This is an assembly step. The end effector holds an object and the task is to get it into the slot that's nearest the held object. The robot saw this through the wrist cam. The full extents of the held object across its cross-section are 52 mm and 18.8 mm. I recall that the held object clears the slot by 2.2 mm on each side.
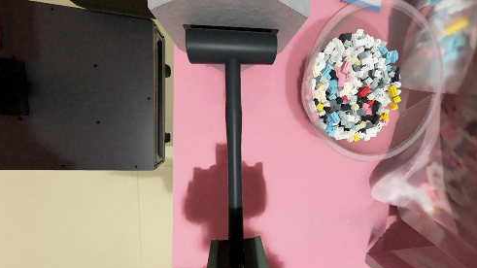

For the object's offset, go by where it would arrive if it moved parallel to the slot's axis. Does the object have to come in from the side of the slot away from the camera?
No
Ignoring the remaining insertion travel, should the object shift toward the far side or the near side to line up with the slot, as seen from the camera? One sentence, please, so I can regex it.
It should shift toward the far side.
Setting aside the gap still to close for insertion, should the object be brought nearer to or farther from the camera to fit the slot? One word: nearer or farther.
farther
